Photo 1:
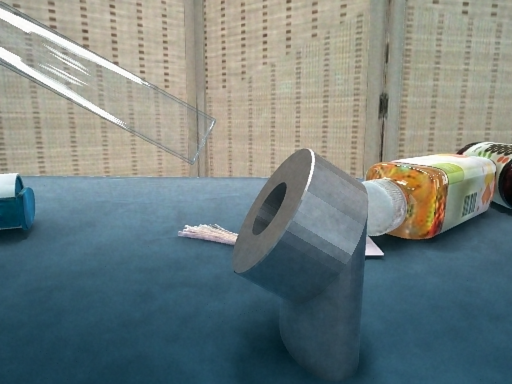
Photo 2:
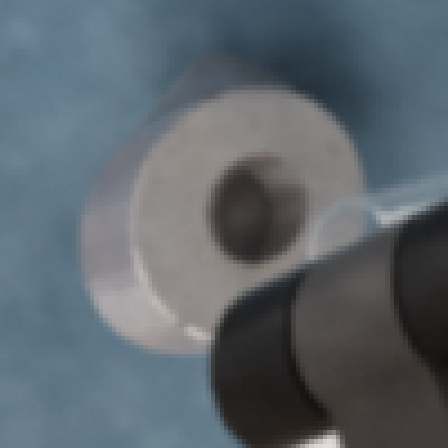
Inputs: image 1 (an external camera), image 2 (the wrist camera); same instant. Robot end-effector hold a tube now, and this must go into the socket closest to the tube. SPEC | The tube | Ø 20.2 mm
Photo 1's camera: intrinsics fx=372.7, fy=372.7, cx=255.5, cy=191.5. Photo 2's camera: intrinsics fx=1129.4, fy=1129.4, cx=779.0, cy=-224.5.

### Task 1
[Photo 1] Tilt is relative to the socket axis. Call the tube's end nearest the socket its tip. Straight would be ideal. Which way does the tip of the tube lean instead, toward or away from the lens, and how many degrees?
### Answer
Toward the lens, 4°

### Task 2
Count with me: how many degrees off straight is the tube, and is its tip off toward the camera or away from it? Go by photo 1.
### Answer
4 degrees, toward the camera.

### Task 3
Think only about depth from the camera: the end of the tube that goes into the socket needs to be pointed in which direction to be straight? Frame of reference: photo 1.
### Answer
Away from the camera

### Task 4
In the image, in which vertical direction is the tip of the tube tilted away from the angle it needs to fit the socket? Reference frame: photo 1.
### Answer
Up

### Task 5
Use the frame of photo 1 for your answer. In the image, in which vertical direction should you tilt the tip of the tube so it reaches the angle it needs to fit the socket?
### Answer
Down

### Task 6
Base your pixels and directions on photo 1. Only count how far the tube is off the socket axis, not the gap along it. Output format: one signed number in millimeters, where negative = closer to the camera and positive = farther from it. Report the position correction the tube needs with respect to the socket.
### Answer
-10.2

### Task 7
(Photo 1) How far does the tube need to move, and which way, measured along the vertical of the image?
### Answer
9.0 mm toward the bottom

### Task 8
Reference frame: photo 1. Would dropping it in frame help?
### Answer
Yes
